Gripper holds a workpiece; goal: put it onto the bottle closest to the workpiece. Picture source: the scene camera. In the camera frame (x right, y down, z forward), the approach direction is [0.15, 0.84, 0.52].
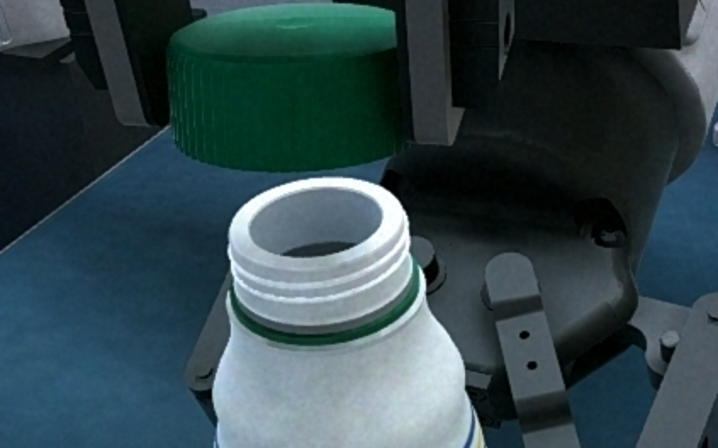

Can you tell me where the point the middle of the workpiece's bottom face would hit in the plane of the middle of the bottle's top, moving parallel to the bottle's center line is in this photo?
[318, 276]

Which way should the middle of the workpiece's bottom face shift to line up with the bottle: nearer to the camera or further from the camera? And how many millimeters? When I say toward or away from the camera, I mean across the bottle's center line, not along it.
Further, 20 mm

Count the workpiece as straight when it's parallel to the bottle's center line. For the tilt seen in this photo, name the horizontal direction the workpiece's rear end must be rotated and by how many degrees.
Left, 5°

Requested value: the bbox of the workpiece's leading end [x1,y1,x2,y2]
[172, 95, 426, 173]

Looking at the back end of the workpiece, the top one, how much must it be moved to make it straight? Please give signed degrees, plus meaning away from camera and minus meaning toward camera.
-9°

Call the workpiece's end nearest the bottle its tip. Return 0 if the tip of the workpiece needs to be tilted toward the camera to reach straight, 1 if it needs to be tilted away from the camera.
1

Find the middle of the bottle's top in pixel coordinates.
[315, 220]

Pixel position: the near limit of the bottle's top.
[321, 268]

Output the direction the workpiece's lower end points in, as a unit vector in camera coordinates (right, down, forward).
[0.06, 0.92, 0.39]

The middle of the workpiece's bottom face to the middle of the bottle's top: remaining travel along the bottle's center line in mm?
29 mm

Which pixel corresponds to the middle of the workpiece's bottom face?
[298, 130]
